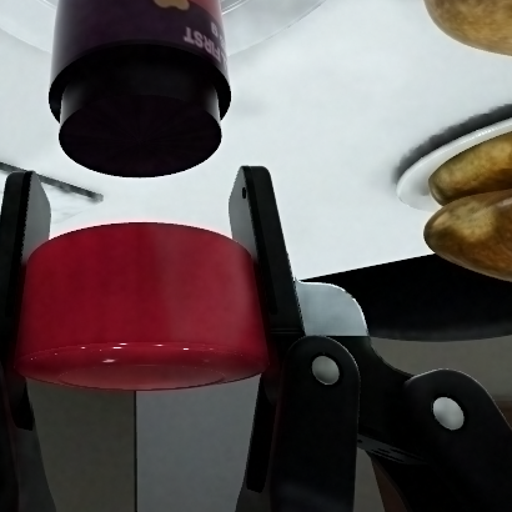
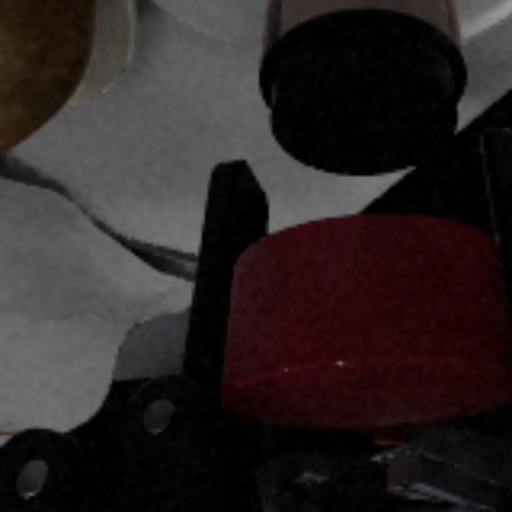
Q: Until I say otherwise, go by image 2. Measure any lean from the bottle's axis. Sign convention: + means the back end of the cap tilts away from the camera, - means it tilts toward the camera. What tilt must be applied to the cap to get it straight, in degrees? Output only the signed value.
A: -5
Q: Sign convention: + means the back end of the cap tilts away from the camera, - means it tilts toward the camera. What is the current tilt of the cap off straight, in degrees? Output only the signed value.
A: +5
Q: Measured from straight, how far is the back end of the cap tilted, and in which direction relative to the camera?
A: 5°, away from the camera
